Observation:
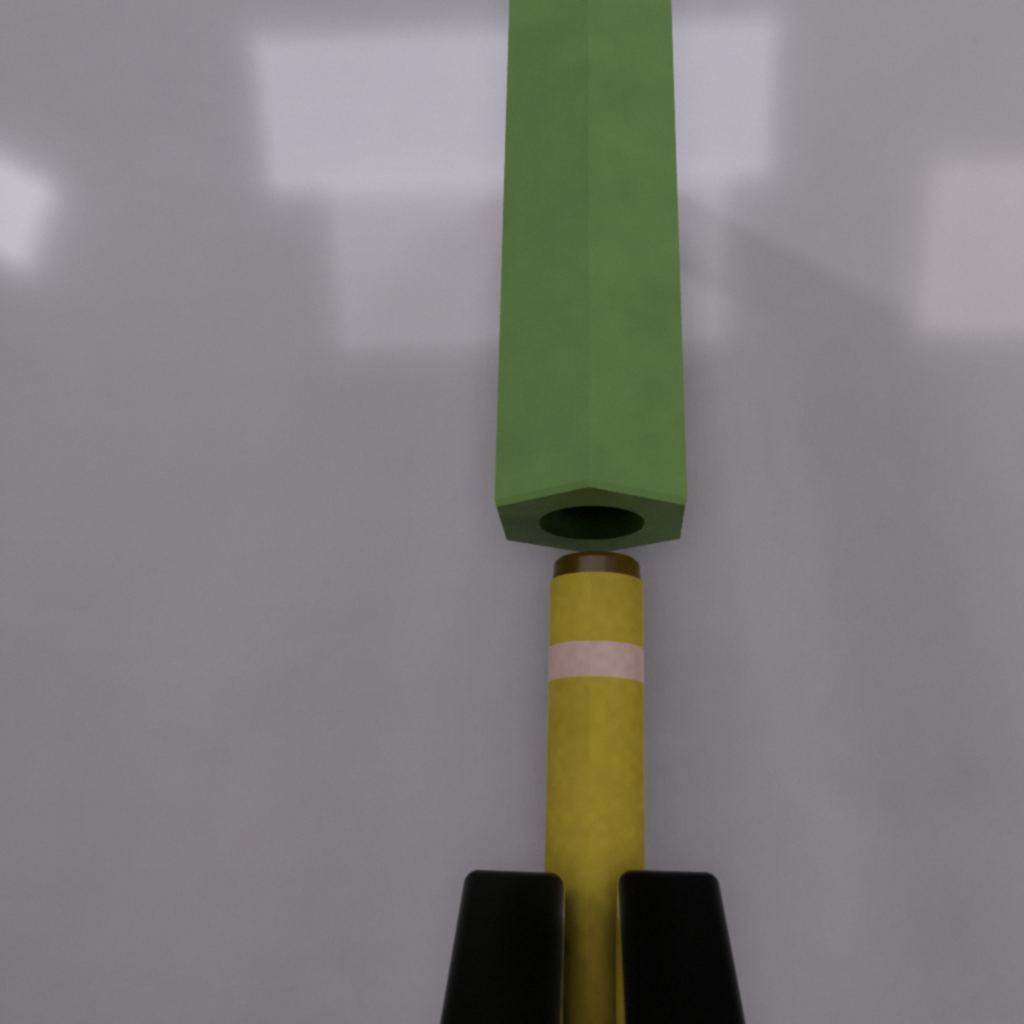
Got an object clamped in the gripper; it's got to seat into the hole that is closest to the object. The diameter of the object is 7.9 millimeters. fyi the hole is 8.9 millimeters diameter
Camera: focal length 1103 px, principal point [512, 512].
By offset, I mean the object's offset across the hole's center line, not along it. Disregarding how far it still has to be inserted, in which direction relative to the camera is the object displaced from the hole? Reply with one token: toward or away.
away
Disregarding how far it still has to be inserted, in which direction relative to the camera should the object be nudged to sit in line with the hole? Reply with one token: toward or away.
toward
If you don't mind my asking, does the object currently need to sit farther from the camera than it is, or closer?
closer
